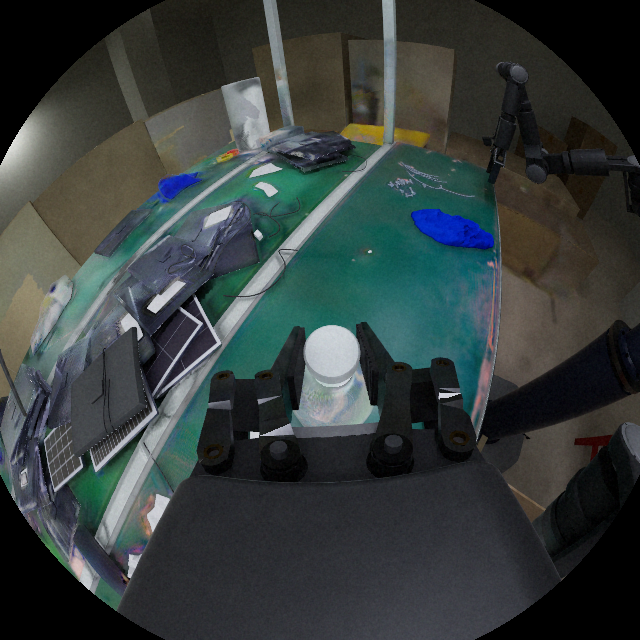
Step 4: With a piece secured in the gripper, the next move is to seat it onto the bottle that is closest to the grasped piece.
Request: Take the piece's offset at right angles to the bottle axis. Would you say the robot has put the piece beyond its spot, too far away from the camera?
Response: Yes

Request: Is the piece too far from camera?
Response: Yes

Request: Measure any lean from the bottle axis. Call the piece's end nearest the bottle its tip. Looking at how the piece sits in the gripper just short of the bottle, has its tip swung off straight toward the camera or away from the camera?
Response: Its tip has swung 7° away from the camera.

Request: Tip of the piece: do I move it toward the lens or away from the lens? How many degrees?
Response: Toward the lens, 7°

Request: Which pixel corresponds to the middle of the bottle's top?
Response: [332, 367]

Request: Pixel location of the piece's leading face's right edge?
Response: [358, 355]

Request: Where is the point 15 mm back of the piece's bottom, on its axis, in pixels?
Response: [331, 351]

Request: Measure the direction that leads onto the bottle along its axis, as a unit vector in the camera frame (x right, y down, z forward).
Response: [0.08, 0.51, 0.86]

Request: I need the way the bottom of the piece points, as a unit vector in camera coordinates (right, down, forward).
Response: [0.06, 0.40, 0.91]

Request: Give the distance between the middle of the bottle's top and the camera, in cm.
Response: 17.6 cm

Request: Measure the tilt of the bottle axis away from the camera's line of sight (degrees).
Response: 20°

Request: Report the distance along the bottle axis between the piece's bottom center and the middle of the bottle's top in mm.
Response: 13.7 mm

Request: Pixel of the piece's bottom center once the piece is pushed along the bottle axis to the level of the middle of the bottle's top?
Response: [332, 365]

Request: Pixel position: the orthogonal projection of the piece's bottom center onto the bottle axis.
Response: [332, 360]
